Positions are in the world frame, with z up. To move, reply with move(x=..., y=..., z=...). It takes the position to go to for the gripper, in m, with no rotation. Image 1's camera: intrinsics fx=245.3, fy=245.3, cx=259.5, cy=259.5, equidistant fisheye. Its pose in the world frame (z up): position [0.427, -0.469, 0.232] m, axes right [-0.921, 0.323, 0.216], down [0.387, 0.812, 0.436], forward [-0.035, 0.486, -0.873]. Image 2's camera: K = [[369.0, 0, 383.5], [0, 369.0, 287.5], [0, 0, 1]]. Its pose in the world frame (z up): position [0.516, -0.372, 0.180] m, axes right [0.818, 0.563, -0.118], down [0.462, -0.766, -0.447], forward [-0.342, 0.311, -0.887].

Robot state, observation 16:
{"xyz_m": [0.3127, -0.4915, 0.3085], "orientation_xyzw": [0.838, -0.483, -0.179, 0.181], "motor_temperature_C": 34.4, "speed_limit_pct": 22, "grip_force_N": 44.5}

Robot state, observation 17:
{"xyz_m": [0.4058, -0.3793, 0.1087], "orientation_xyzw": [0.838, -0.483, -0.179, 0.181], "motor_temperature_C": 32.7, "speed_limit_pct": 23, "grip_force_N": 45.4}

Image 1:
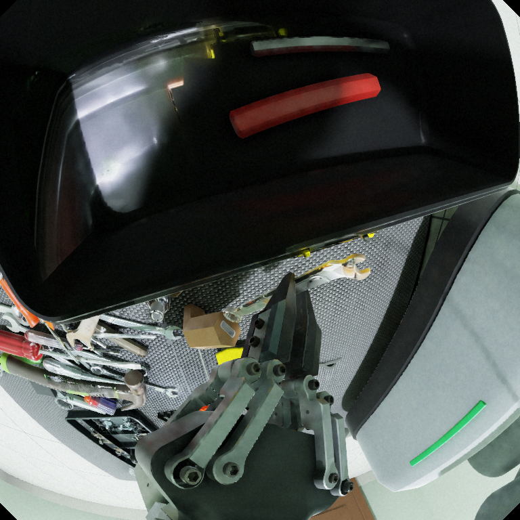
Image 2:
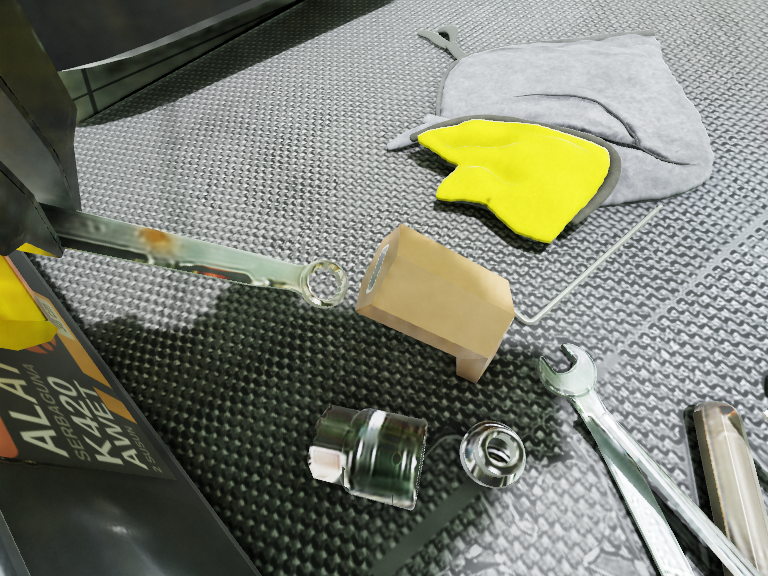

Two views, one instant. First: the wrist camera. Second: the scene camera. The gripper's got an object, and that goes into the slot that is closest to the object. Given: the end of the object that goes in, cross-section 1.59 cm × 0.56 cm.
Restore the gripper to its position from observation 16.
move(x=0.3127, y=-0.4915, z=0.3085)
